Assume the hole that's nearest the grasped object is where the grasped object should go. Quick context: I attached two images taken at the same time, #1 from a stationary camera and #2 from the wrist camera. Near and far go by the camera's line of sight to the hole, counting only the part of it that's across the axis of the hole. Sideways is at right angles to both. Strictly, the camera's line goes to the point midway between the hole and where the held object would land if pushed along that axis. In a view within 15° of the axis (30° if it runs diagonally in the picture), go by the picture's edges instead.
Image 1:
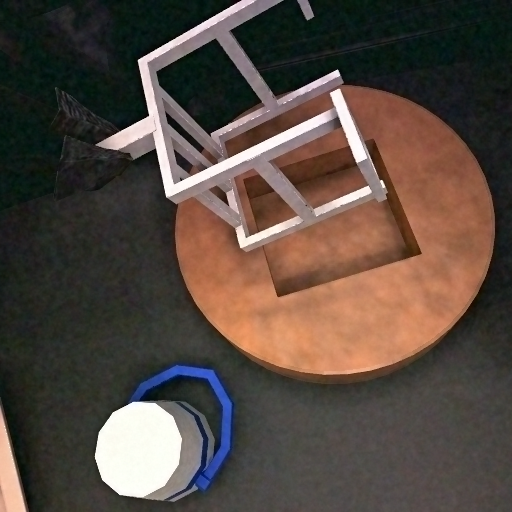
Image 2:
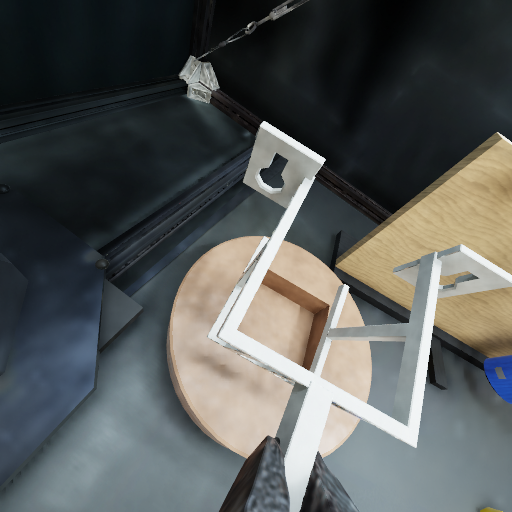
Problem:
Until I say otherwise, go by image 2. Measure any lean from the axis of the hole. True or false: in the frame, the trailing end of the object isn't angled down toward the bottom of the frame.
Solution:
False
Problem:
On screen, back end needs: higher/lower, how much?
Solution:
Higher, 7.2°
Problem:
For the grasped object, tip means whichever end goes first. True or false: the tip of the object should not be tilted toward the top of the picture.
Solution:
True
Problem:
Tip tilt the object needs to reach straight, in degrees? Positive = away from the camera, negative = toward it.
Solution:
-13.2°
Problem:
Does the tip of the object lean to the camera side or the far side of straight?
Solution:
It leans to the far side, by 13.2°.
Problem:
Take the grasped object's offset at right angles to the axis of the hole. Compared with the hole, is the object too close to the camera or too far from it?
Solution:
Too close
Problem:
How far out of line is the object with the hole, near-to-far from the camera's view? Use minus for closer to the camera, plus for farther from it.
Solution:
-17.6 mm
